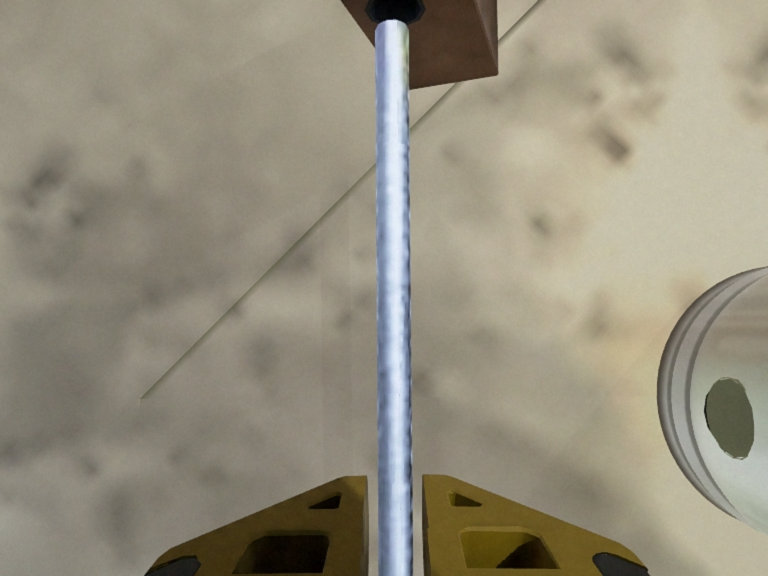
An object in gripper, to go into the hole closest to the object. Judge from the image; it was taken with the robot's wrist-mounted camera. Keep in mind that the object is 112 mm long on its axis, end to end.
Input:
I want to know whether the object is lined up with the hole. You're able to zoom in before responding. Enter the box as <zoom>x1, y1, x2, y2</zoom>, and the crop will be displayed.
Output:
<zoom>280, 0, 510, 230</zoom>
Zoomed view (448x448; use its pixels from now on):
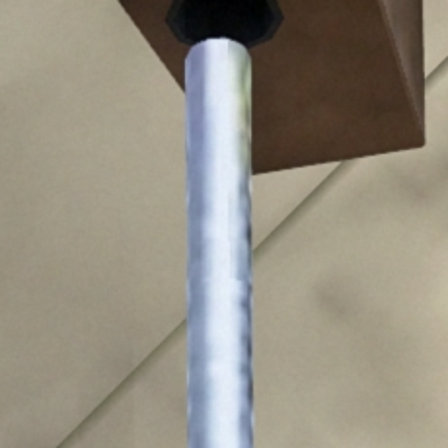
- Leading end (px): (217, 53)
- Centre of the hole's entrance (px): (224, 19)
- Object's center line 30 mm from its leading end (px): (220, 366)
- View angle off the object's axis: 61°
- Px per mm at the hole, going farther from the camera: 6.4
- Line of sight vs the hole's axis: 58°
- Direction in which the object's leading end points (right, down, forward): [-0.01, -1.00, 0.04]
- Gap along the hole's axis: 2 mm
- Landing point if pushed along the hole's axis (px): (217, 29)
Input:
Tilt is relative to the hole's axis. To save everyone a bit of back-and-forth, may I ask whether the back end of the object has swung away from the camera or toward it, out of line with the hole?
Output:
Away
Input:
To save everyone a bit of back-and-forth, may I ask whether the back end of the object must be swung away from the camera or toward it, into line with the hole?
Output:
Toward
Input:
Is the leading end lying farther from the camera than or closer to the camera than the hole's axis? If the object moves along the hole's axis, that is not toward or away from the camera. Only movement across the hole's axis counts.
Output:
Farther
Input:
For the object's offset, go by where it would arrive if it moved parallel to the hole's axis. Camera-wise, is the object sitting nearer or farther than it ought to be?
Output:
farther
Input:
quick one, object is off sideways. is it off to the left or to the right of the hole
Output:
to the left
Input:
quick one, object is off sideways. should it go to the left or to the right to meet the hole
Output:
to the right
